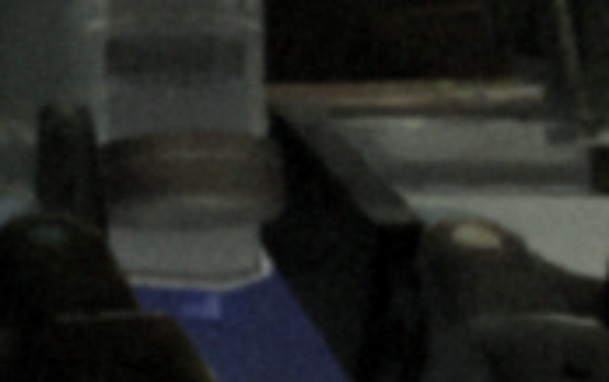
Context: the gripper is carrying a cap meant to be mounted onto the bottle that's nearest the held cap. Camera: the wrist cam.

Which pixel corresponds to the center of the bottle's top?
(172, 81)
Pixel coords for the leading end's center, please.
(183, 151)
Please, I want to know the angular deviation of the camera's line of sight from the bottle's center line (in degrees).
84.5°
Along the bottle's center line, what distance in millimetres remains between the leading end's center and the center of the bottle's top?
11 mm
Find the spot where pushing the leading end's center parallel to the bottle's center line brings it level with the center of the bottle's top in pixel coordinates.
(183, 74)
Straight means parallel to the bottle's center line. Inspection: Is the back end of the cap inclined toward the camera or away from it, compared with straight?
The back end is inclined 9.1° toward the camera.
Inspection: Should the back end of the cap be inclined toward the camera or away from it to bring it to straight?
The back end should be inclined 9.1° away from the camera.
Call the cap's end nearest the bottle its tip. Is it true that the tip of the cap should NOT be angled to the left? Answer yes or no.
yes
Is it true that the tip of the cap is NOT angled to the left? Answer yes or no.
no
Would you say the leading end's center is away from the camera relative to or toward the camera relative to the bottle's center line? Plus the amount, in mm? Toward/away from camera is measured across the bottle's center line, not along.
Unclear from this view: somewhere between 25 mm toward and 2 mm toward. I'd look again from closer, or from another side.
